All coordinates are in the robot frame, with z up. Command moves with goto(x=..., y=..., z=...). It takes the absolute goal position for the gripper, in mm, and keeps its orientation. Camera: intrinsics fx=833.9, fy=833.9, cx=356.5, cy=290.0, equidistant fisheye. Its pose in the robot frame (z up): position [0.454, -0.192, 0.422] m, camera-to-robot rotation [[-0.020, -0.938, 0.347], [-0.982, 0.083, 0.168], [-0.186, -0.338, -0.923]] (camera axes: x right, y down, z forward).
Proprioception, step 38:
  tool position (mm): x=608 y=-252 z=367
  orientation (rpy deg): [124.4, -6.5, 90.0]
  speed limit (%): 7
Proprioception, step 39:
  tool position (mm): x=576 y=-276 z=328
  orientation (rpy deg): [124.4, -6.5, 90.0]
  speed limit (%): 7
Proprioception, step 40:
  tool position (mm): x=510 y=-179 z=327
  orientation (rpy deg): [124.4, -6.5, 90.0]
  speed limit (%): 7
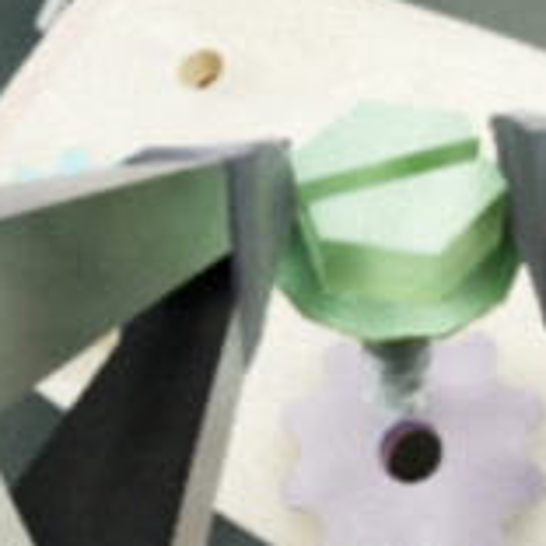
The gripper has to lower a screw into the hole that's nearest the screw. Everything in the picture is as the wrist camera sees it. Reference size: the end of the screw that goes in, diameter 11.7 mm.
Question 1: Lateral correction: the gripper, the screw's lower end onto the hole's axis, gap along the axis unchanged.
goto(x=501, y=-181, z=327)
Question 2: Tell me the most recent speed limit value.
7%
